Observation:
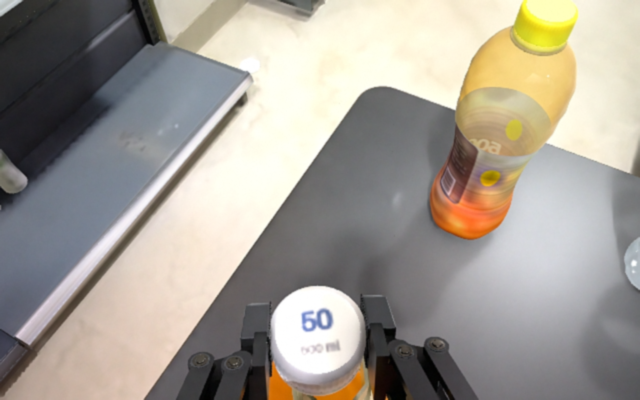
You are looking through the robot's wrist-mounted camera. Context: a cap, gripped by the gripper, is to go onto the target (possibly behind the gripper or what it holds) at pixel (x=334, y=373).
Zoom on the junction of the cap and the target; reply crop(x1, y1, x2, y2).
crop(210, 200, 410, 400)
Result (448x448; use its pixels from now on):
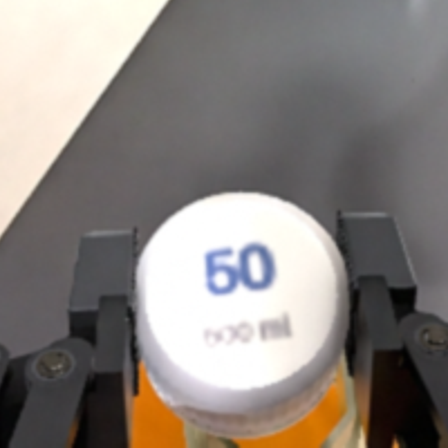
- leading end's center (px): (241, 332)
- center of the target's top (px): (278, 388)
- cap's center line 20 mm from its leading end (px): (241, 291)
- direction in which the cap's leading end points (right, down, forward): [0.00, 0.54, 0.84]

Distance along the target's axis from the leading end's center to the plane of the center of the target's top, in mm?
Hard to tell from nearly end-on: about 0 to 16 mm. A side view would settle it.
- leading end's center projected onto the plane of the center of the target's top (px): (243, 353)

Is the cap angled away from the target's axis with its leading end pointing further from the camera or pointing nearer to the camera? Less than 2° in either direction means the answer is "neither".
neither

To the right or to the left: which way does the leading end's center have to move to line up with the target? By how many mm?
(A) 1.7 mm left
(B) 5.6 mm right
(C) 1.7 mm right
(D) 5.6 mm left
B

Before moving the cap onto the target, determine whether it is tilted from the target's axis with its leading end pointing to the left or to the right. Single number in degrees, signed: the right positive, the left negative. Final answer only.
-1

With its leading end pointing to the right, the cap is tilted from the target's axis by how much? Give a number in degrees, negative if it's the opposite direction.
-1

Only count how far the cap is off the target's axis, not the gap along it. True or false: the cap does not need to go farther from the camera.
True

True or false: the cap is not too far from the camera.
False
